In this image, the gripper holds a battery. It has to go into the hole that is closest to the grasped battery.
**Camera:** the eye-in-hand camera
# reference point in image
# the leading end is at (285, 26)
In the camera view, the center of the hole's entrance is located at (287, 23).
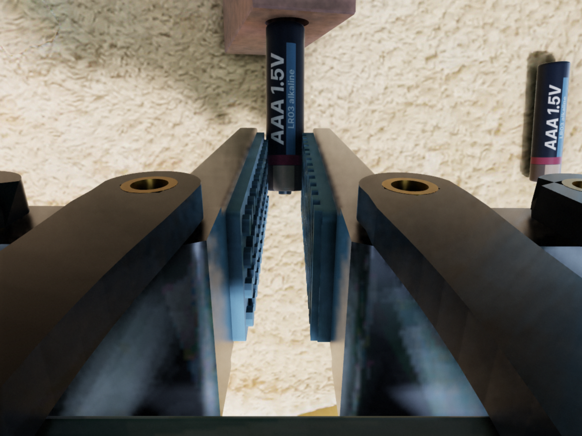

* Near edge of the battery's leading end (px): (285, 18)
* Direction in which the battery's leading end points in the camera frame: [0.00, -1.00, -0.10]
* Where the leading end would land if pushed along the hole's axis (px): (285, 22)
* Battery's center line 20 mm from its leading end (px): (285, 103)
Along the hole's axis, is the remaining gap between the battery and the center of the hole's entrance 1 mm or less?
Yes
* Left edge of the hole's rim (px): (264, 23)
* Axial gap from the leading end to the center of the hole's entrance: 0.8 mm
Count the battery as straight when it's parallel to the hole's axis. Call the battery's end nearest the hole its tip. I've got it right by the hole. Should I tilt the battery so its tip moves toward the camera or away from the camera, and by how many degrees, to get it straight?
Tip toward the camera, 6°
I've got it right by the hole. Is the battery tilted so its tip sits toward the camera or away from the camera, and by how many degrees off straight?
Tip away from the camera, 6°
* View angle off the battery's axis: 71°
